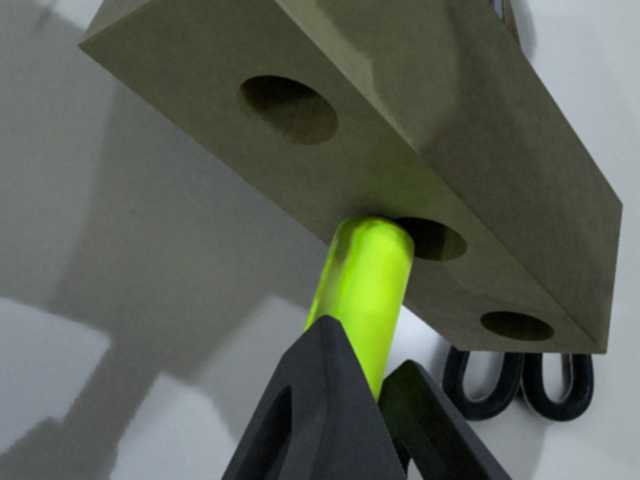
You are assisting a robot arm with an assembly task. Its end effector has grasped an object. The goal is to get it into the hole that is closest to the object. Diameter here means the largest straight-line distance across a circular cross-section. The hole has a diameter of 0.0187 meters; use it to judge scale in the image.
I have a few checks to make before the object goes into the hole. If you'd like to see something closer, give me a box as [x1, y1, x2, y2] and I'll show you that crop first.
[270, 110, 550, 390]
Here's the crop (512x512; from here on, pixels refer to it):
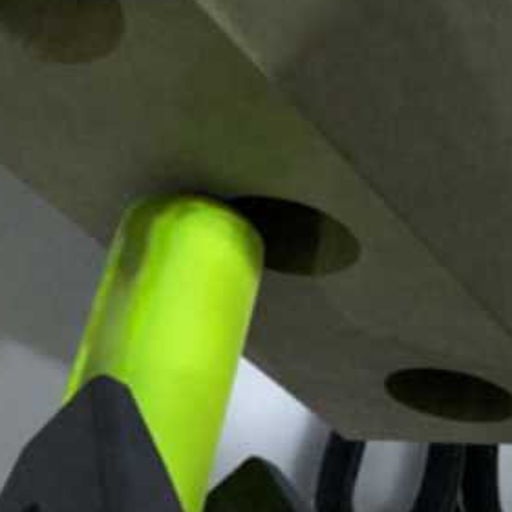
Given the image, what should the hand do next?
Swing the object's tail end 6 degrees to the far side, pivoting on its leading end. Move the object 10 mm right. Then slide it straight in.
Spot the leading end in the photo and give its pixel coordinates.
(194, 231)
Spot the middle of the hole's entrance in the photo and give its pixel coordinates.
(281, 237)
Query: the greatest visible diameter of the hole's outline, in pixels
161 px
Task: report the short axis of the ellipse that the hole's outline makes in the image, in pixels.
73 px
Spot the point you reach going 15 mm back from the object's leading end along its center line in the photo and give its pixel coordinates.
(163, 341)
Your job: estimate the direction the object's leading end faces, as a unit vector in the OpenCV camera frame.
[0.28, -0.82, 0.50]
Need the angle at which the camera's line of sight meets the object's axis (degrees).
58 degrees
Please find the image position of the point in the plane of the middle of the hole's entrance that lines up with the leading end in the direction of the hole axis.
(199, 215)
